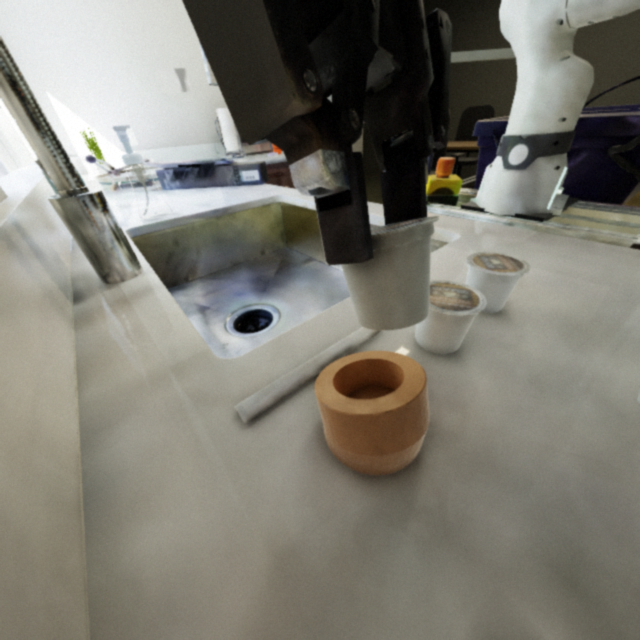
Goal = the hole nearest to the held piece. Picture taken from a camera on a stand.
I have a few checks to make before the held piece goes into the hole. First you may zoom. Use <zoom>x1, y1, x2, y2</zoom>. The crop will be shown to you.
<zoom>270, 170, 520, 420</zoom>
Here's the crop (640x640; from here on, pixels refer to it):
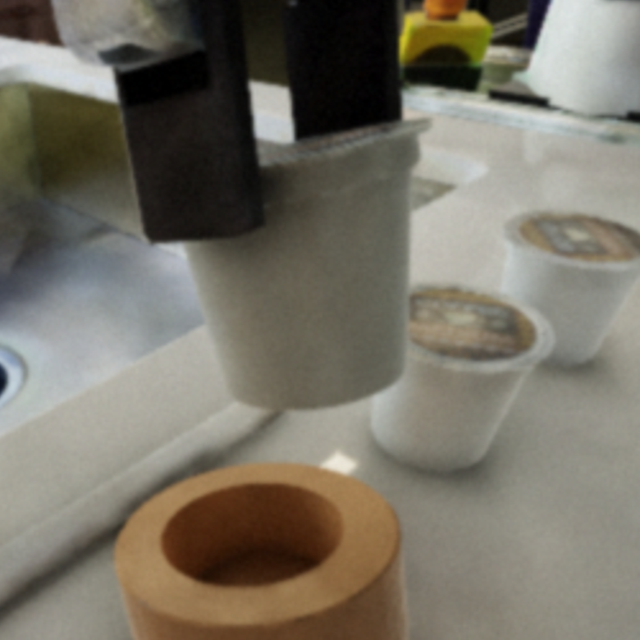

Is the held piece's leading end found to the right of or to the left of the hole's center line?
right

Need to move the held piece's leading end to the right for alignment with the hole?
no
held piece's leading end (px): [311, 375]
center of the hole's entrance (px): [249, 528]
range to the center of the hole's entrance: 15.5 cm
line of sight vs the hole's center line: 57 degrees
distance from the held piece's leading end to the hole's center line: 18.0 mm
